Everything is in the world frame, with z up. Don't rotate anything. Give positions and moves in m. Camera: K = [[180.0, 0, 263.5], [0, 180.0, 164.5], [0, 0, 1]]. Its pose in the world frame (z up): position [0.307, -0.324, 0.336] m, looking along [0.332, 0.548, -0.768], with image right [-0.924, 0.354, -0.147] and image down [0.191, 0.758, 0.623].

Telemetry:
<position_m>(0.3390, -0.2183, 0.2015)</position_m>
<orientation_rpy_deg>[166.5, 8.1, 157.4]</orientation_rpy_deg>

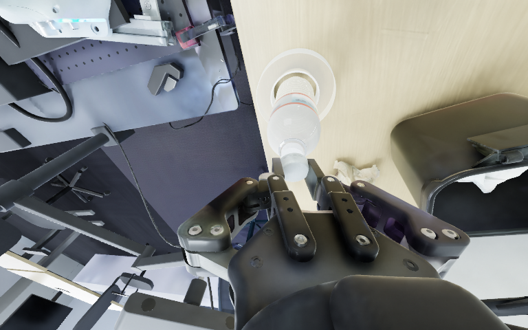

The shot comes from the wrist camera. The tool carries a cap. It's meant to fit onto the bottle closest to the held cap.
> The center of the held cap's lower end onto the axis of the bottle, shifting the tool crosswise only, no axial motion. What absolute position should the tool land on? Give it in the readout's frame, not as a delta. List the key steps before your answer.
Now at (0.3390, -0.2183, 0.2015)
Move by (0.0006, -0.0017, 0.0000)
x: 0.3390 + 0.0006 = 0.3396
y: -0.2183 - 0.0017 = -0.2200
z: 0.2015 + 0.0000 = 0.2015
Answer: (0.3396, -0.2200, 0.2015)
